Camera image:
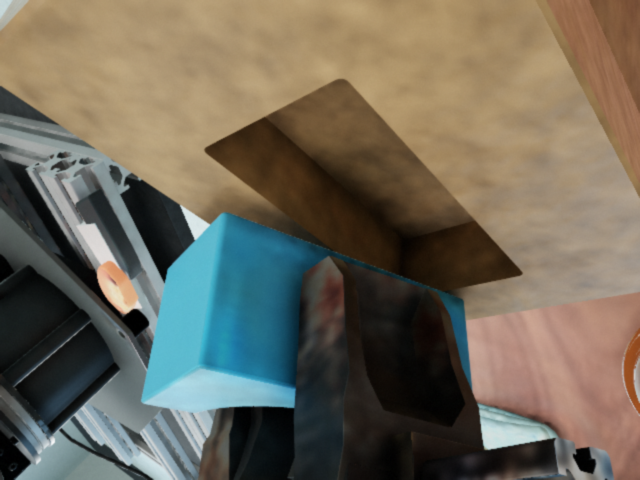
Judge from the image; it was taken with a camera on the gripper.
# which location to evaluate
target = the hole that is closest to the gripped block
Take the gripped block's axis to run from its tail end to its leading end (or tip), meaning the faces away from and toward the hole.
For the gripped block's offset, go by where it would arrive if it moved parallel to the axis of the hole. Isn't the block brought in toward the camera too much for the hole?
No
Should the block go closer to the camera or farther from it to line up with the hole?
Closer
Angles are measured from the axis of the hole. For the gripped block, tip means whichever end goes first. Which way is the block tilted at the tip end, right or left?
Left
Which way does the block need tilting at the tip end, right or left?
Right
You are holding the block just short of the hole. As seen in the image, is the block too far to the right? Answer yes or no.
No
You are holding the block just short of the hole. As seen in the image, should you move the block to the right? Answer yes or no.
Yes
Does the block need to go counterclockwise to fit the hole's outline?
No
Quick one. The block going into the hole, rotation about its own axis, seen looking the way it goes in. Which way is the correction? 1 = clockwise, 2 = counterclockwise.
1
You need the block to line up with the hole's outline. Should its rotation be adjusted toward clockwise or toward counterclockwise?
It should be adjusted toward clockwise.
